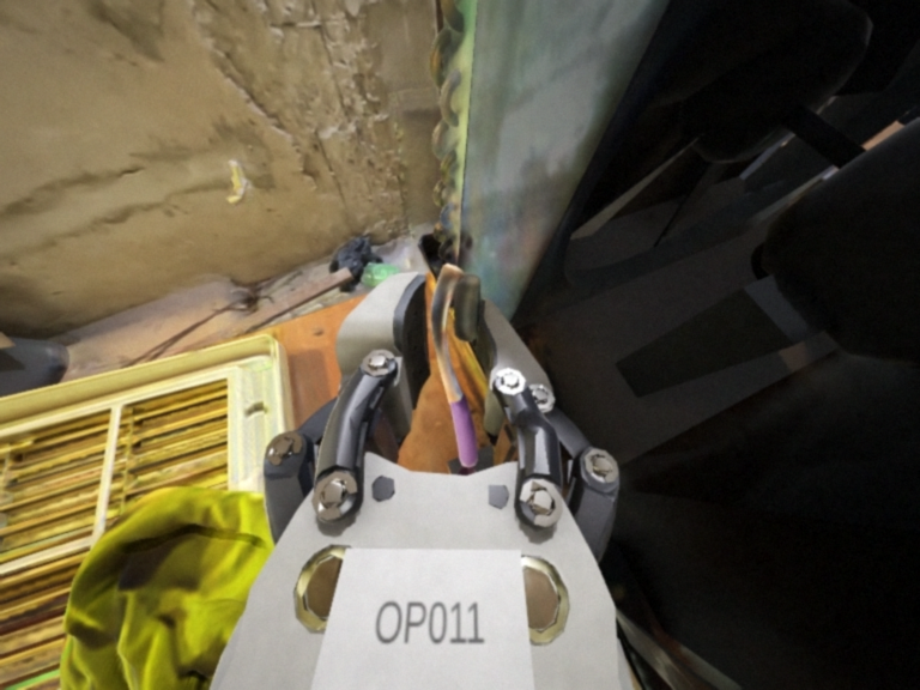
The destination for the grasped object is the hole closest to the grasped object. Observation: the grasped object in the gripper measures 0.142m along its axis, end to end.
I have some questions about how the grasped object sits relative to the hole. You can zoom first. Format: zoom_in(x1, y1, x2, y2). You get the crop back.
zoom_in(410, 380, 530, 500)
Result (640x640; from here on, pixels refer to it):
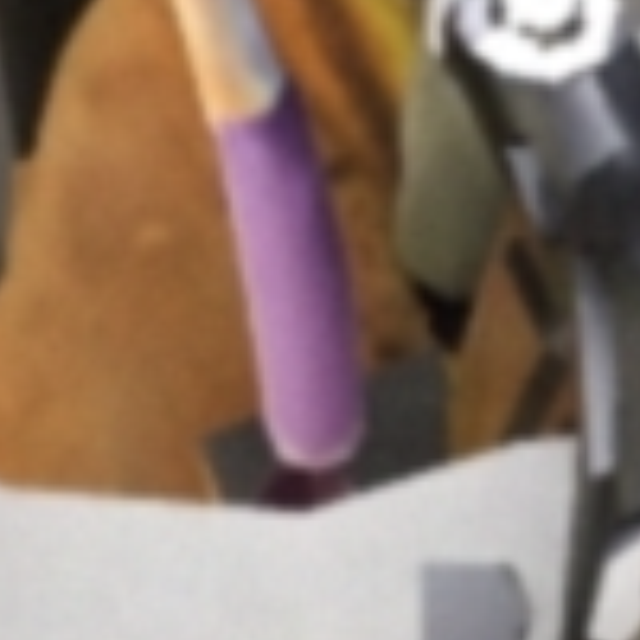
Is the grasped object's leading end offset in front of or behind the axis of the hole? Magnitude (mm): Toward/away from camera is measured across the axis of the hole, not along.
4.1 mm behind
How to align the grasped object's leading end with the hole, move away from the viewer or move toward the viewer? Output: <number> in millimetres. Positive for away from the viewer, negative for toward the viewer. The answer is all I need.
-4.1
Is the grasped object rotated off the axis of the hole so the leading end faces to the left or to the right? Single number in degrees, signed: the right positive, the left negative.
0
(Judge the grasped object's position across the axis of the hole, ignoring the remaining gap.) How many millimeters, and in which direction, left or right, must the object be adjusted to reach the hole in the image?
2.6 mm, left
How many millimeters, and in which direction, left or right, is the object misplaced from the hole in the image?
2.6 mm, right
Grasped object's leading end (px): (316,425)
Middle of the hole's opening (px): (306,508)
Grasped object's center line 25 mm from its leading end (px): (303,310)
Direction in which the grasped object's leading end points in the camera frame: [0.08, 0.79, 0.60]
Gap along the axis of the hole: 13.4 mm
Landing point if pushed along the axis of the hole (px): (321,477)
